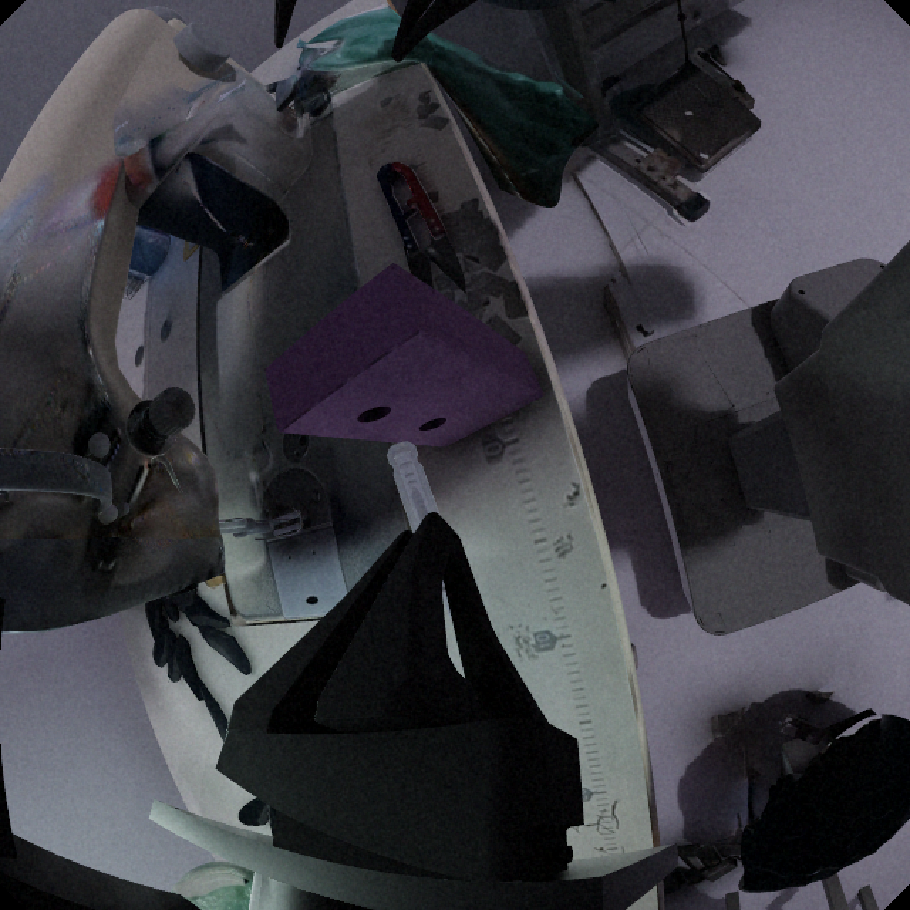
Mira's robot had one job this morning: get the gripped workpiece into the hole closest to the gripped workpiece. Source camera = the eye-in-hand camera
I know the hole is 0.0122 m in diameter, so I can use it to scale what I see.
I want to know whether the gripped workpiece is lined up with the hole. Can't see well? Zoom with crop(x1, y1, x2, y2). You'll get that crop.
crop(290, 340, 470, 520)
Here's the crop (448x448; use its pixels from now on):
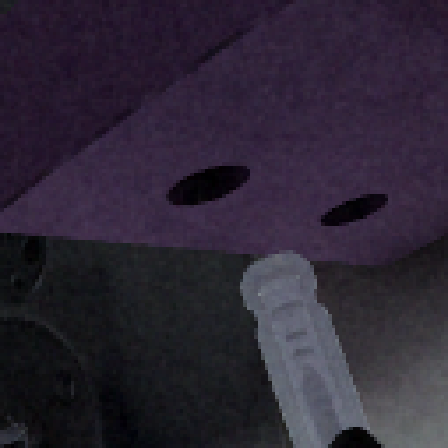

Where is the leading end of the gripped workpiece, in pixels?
[271, 263]

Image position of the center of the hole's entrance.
[209, 185]

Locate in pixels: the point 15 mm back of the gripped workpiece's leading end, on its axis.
[307, 367]

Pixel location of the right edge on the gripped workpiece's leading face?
[304, 251]

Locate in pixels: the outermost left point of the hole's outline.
[167, 199]

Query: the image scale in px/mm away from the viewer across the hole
2.6

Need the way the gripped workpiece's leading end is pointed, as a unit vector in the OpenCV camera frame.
[-0.34, -0.91, 0.22]

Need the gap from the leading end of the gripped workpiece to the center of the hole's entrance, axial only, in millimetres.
14.1

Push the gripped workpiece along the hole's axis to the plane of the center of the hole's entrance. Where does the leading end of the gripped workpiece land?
[239, 170]

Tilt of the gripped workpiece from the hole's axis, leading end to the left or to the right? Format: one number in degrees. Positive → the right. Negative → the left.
0

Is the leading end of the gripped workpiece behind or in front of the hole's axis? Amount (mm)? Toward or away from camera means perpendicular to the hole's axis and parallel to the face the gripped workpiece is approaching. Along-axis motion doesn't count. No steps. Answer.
1.9 mm in front

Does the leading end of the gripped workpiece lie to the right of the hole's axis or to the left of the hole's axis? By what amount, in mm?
4.7 mm right
